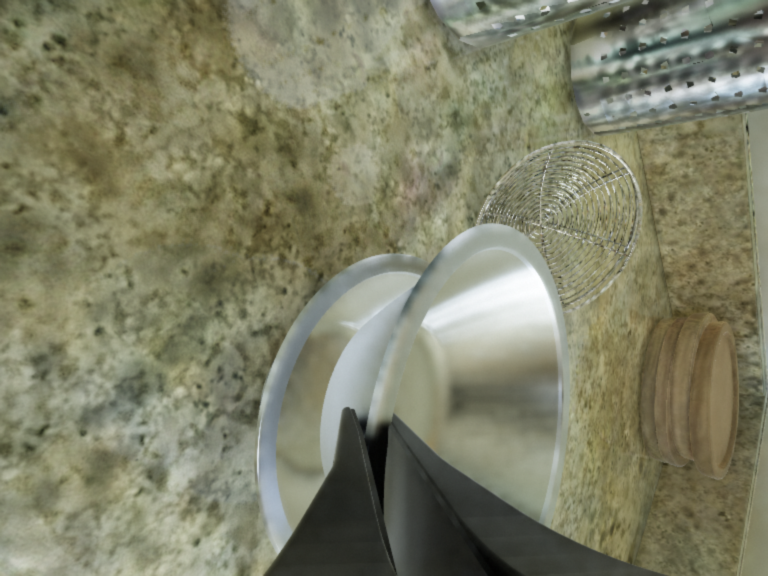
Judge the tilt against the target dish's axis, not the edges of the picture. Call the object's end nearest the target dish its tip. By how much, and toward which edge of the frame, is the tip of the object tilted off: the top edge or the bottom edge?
2° toward the bottom edge
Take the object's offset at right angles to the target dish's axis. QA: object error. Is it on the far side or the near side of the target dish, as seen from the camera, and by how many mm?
Near side, 19.8 mm
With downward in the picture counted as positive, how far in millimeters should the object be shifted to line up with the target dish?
+1.8 mm
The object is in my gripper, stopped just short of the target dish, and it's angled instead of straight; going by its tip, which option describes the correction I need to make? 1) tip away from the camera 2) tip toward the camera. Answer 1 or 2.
1
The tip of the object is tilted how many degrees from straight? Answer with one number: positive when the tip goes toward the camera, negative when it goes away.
+4°
